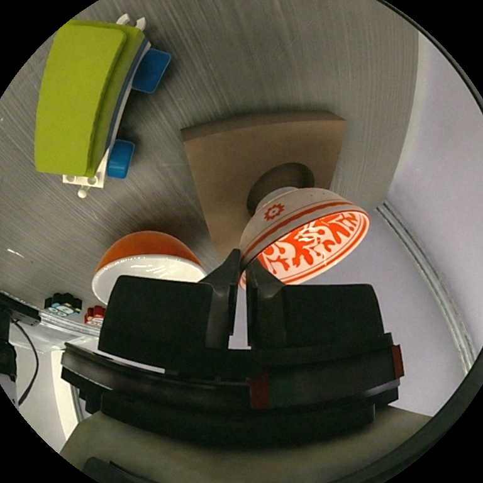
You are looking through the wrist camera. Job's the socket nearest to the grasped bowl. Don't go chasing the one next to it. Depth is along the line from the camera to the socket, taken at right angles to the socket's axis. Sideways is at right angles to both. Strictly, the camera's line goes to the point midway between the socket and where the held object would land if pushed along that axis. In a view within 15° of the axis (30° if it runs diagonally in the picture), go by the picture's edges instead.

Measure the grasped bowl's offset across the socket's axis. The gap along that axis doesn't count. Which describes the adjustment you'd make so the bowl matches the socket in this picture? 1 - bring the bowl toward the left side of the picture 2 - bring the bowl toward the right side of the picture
2
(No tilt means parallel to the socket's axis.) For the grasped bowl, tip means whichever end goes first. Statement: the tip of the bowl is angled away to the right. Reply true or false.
true
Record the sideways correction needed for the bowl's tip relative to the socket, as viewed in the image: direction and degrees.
Left, 4°
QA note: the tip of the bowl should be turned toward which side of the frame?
Left
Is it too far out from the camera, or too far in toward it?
Too far out from the camera, 4.7 mm.
